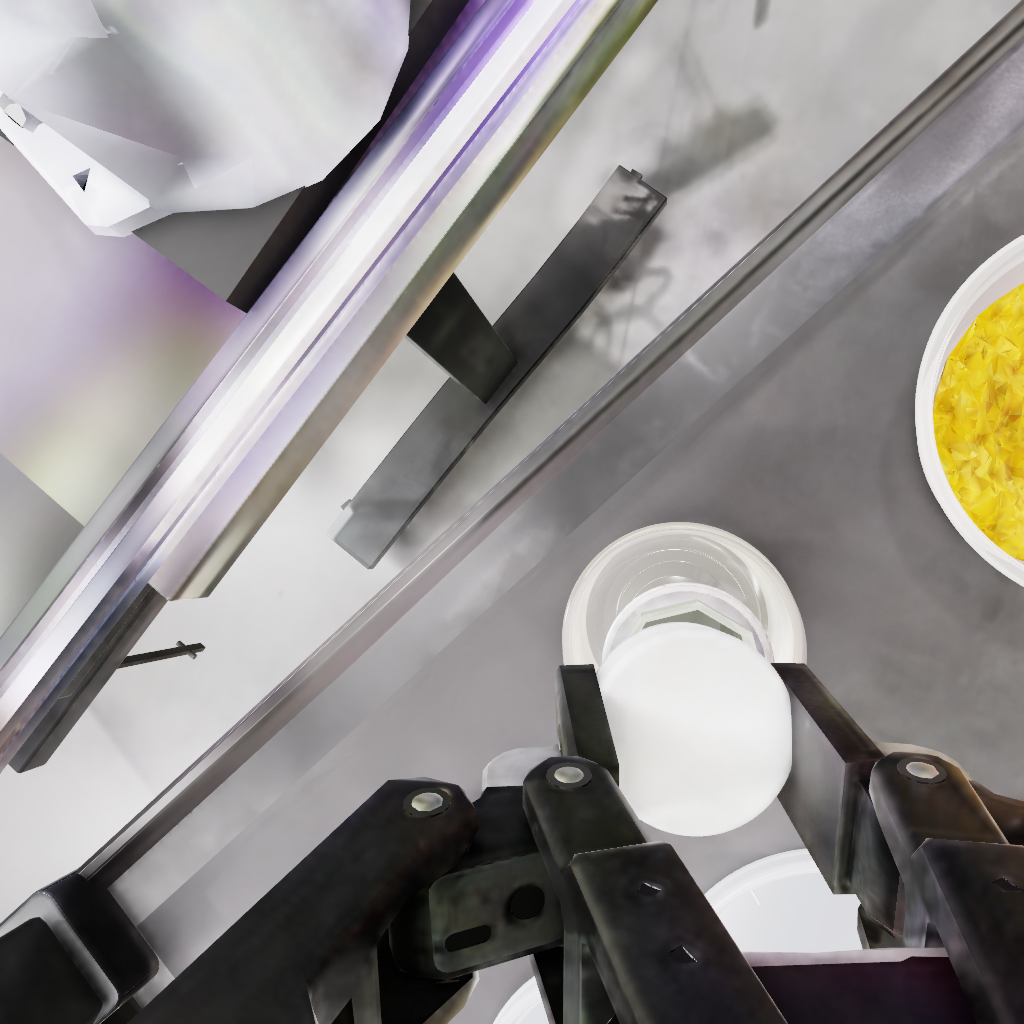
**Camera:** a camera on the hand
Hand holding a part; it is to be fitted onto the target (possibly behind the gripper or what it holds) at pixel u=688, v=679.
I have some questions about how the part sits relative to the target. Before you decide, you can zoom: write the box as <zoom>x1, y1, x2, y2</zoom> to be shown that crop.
<zoom>540, 490, 970, 920</zoom>
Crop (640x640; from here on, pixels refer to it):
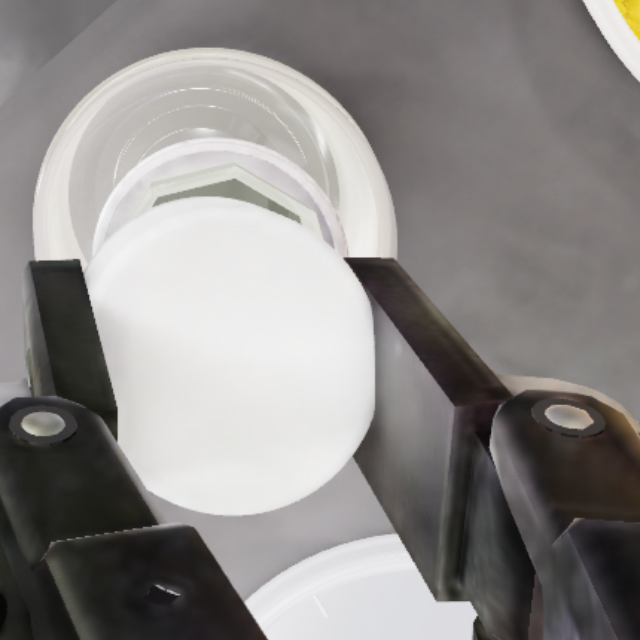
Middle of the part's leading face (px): x=209, y=339
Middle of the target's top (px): x=221, y=281
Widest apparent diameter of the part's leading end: 291 px
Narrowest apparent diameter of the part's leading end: 281 px
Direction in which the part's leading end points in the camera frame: [0.01, 0.08, 1.00]
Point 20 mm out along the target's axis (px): x=228, y=307
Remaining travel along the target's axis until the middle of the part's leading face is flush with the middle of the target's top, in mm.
Hard to tell from nearly end-on: probably 0 to 10 mm. A side view would settle it.
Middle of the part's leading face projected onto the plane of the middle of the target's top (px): x=207, y=329
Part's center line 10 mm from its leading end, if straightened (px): x=212, y=356
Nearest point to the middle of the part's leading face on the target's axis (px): x=223, y=289
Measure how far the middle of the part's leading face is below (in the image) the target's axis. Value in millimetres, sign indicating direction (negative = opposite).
6.0
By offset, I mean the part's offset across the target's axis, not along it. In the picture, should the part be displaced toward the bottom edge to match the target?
No
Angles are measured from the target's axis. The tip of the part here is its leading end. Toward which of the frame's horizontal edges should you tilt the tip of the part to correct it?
Toward the top edge
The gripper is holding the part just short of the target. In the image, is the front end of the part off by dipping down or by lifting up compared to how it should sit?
down
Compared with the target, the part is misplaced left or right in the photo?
Left
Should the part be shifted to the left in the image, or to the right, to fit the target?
It should be shifted to the right.
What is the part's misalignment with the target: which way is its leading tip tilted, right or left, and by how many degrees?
Left, 8 degrees
